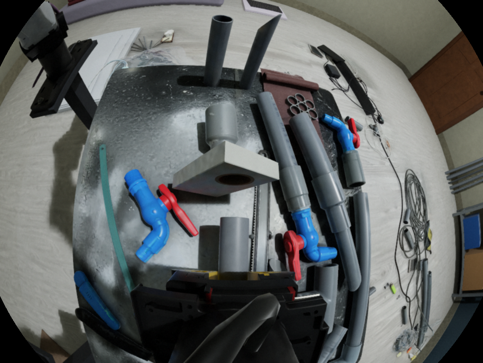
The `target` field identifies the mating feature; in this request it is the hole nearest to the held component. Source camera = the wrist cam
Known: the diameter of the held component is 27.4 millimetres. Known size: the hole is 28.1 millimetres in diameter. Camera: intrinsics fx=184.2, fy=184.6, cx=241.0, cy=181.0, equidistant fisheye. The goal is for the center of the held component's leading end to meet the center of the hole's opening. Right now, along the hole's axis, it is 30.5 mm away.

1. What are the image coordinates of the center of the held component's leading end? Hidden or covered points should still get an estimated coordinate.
(234, 218)

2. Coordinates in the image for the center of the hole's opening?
(234, 180)

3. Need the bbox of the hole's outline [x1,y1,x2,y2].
[218, 174, 250, 184]

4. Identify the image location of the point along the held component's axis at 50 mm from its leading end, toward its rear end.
(233, 270)

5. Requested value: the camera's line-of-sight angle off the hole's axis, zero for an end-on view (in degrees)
73 deg

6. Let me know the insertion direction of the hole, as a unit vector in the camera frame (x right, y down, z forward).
[0.00, -0.96, 0.29]

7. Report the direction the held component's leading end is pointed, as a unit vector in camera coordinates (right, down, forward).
[0.03, -0.96, 0.28]

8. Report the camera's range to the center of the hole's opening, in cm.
16.0 cm

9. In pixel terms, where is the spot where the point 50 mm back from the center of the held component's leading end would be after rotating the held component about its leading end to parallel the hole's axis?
(234, 270)

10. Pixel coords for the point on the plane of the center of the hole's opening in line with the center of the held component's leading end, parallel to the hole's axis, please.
(235, 186)

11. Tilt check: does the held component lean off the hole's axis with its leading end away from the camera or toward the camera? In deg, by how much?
toward, 1 deg

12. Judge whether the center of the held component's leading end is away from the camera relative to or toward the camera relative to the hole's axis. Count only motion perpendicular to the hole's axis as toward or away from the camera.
away

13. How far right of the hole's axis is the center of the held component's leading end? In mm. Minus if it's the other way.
0.4
